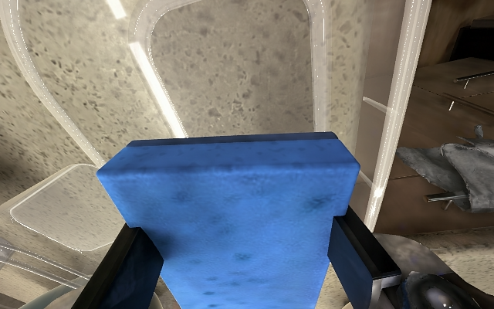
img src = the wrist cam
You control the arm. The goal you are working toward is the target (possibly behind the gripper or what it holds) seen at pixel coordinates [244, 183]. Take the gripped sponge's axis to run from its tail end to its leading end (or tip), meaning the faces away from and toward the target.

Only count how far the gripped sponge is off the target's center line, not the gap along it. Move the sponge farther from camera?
No
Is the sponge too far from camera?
Yes
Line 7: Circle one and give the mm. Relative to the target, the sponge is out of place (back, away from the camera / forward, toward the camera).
Back, away from the camera, 24.9 mm
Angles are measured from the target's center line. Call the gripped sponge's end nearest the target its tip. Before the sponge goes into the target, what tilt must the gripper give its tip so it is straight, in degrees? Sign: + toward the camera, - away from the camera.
+2.5°
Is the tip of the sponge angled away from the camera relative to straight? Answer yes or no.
yes
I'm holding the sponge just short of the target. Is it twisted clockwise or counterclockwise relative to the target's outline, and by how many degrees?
Clockwise, 9.7 degrees.
